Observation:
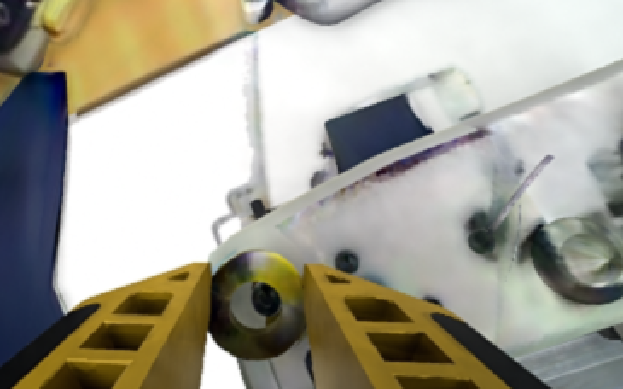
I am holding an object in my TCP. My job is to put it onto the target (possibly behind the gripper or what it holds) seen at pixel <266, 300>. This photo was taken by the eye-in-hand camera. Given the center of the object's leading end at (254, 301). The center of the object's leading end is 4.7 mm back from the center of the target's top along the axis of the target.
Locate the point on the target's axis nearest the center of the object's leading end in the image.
(265, 302)
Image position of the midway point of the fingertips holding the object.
(256, 275)
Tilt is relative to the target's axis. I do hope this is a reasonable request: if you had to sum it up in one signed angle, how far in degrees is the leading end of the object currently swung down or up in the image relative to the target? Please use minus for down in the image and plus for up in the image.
+12°
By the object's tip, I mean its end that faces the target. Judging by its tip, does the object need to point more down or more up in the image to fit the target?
down
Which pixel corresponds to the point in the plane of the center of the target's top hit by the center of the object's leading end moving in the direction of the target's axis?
(256, 299)
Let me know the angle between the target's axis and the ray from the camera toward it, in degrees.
10°
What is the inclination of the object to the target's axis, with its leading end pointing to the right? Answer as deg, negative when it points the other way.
-4
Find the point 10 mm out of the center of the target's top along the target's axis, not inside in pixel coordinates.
(264, 305)
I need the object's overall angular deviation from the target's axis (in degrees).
12°
